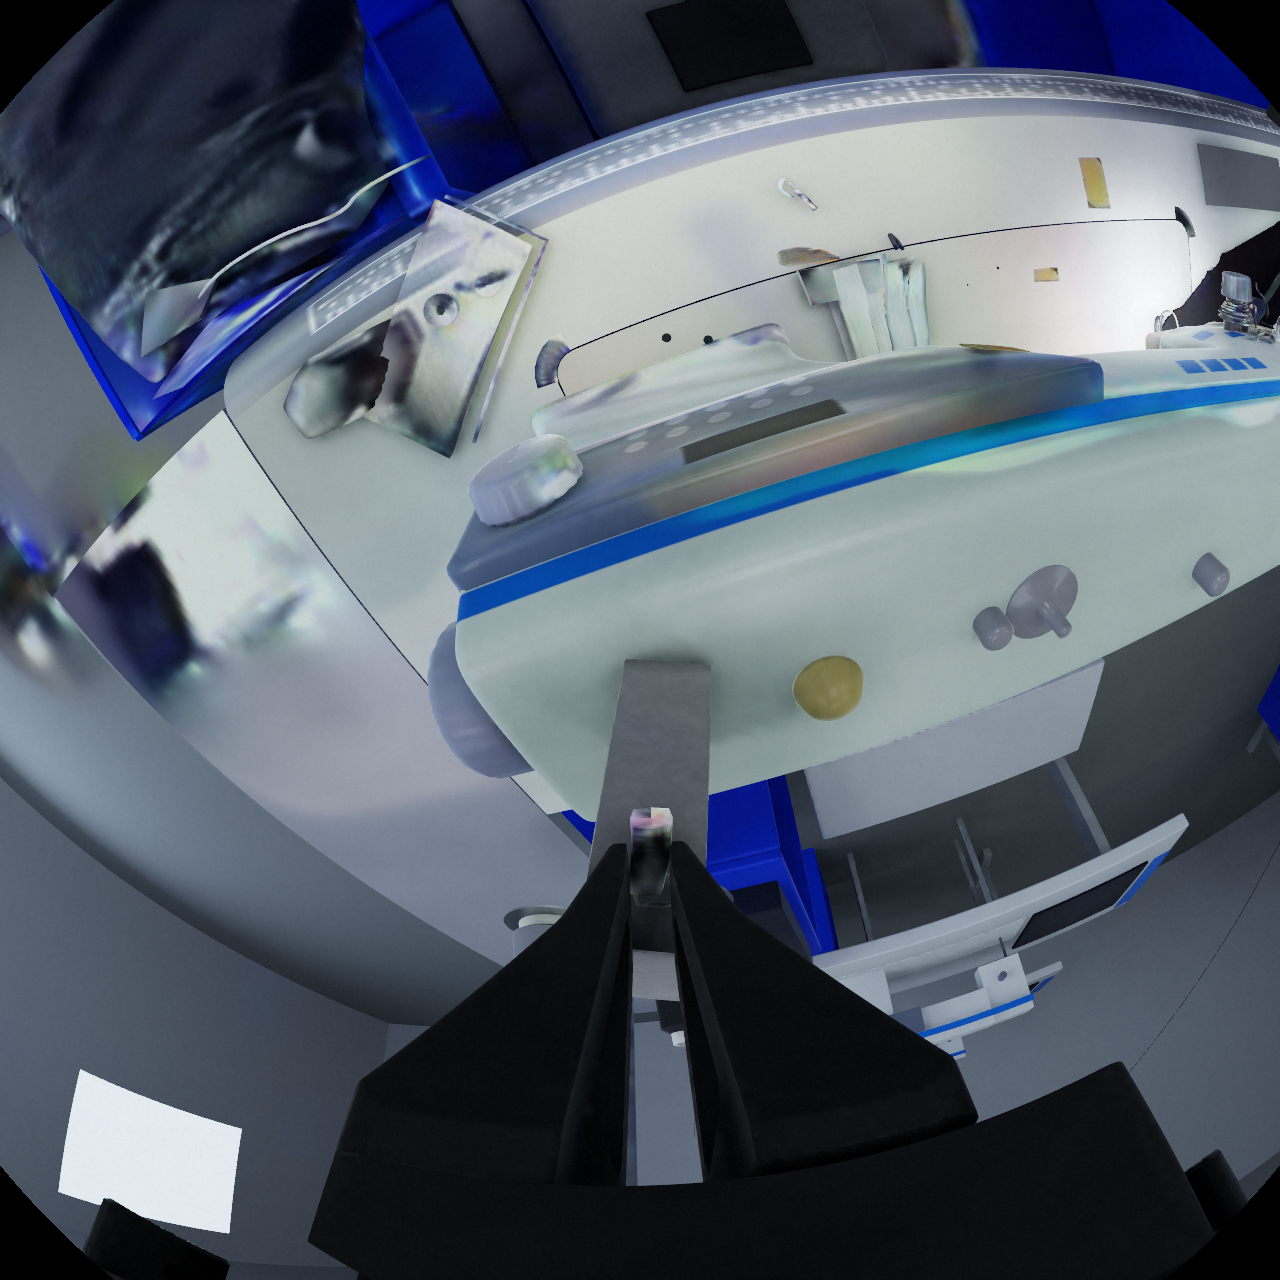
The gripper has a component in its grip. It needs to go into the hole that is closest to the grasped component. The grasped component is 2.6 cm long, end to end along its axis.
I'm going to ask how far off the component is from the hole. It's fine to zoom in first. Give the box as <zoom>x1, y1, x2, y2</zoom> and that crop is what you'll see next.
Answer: <zoom>550, 800, 710, 960</zoom>
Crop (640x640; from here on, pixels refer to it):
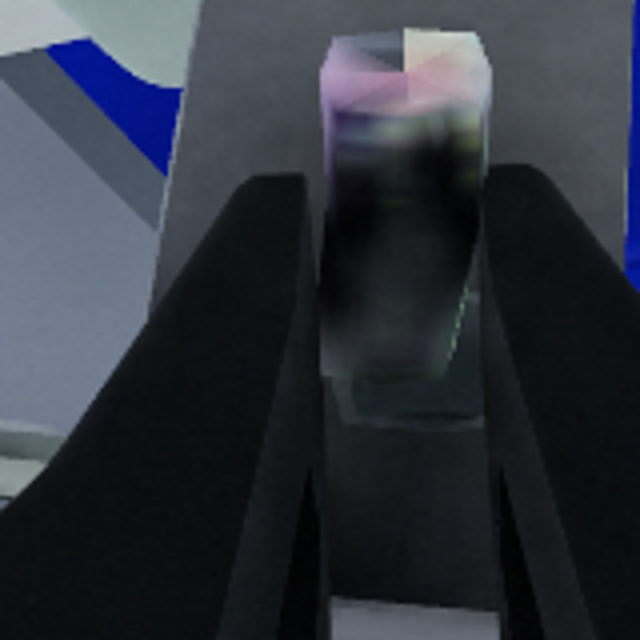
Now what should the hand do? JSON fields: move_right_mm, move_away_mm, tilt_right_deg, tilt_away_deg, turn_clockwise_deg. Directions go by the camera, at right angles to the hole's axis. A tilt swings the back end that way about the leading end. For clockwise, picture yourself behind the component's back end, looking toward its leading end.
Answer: {"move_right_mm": 3.3, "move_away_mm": 0.0, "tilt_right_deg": 1, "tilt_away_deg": -3, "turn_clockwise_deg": 0}
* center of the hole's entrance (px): [443, 360]
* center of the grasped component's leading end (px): [383, 346]
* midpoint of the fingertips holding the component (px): [396, 261]
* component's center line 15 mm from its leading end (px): [395, 200]
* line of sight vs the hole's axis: 25°
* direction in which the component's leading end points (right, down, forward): [-0.03, 0.80, 0.60]
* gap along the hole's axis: 0.9 mm
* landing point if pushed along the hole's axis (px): [382, 353]
